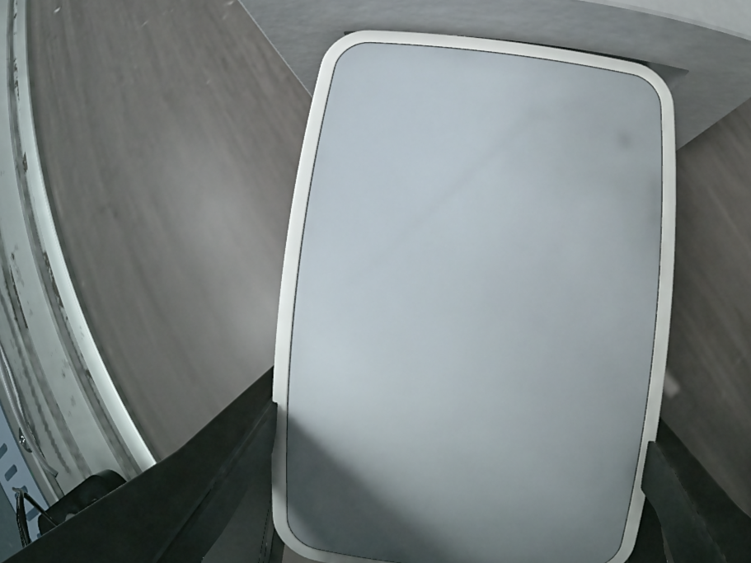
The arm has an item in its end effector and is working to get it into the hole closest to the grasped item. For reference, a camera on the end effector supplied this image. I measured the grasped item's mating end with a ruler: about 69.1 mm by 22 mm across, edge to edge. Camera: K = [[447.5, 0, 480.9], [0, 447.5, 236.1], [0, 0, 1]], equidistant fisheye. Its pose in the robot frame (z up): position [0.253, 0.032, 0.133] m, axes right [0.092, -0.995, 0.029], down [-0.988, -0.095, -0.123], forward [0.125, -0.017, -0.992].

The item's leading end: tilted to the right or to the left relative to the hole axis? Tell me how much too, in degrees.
0°
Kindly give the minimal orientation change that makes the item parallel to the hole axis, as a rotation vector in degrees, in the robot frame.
[0, -1, 0]
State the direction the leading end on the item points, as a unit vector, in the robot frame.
[1.00, -0.01, -0.01]
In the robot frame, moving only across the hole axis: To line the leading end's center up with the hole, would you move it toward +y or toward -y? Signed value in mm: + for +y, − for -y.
-3.5
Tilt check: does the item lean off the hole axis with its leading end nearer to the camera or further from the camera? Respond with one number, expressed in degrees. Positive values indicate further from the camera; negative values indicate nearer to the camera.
1
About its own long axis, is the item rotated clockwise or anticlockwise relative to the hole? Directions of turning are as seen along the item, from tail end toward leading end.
clockwise
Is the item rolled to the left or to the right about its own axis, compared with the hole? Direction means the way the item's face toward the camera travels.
right
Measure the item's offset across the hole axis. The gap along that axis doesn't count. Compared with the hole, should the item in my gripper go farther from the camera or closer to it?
It should go farther from the camera.
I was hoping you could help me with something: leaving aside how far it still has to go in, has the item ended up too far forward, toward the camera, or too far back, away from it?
forward
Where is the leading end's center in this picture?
(499, 66)
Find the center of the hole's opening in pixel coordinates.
(515, 70)
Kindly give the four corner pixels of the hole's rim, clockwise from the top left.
(342, 31), (690, 70), (649, 112), (366, 82)
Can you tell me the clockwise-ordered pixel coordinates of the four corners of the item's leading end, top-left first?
(346, 28), (657, 66), (621, 106), (365, 76)
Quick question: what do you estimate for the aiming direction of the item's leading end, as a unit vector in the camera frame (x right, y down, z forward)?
[0.10, -0.99, 0.13]
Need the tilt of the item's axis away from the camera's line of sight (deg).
60°
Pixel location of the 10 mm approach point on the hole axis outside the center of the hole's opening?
(512, 111)
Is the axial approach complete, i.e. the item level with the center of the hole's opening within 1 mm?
yes
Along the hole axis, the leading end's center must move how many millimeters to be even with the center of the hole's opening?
0.8 mm
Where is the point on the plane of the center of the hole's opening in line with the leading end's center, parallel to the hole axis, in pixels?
(500, 62)
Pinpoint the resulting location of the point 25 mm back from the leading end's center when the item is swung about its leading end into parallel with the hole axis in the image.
(489, 178)
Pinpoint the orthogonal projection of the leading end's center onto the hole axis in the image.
(515, 73)
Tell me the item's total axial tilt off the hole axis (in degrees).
1°
